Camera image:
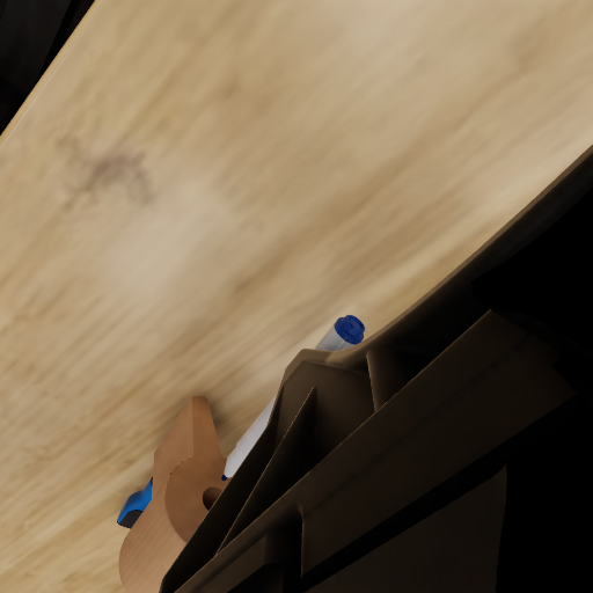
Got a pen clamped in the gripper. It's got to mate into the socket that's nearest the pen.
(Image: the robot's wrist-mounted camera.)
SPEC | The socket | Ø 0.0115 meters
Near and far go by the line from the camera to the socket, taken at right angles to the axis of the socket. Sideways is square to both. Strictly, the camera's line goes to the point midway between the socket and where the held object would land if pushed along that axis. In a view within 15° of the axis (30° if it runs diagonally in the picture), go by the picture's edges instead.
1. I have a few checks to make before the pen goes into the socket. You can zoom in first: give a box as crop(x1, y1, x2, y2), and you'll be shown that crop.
crop(150, 410, 290, 550)
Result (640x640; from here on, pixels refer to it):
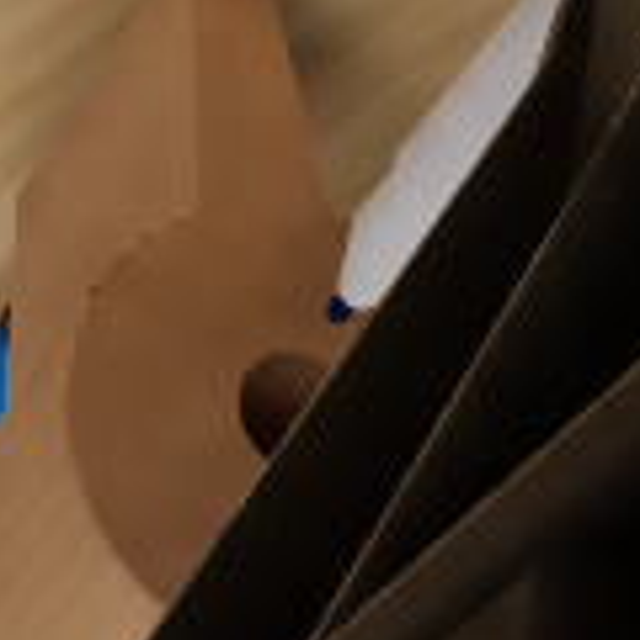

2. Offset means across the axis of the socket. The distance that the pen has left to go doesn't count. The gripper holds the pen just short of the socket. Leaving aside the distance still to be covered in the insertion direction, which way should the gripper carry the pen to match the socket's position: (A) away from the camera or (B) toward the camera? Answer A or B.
B

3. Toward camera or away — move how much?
2.6 mm toward the camera.

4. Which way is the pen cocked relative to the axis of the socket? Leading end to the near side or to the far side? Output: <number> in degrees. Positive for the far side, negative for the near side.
4

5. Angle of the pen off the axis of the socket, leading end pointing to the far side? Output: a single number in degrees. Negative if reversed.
4

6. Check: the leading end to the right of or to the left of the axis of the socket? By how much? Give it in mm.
left, 2.9 mm
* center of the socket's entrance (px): [296, 410]
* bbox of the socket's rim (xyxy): [238, 351, 353, 473]
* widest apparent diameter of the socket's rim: 127 px
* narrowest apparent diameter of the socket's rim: 108 px
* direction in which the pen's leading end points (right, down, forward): [-0.51, 0.72, 0.47]
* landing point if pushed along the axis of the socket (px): [289, 370]
